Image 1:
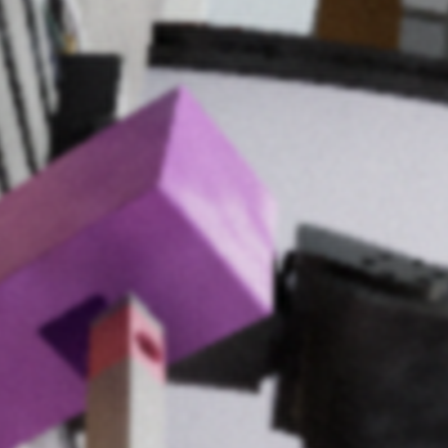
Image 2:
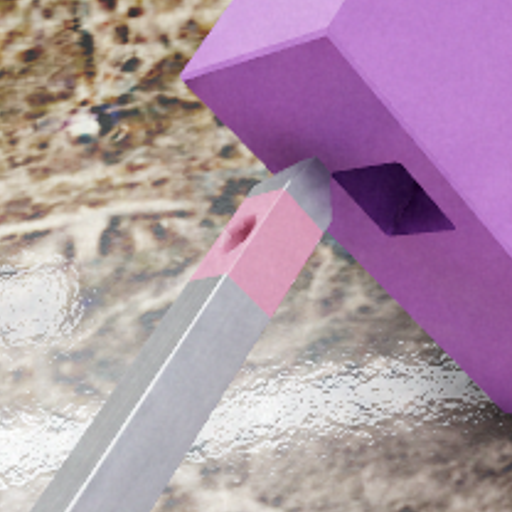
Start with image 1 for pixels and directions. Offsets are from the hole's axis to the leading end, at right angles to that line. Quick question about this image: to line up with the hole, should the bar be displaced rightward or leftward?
It should be displaced leftward.
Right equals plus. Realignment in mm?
-3.7 mm
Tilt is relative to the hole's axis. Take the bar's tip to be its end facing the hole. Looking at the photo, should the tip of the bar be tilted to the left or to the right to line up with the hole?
To the right.
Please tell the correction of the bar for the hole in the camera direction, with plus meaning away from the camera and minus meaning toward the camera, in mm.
+8.9 mm
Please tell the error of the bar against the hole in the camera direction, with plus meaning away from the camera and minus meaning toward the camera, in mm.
-8.9 mm
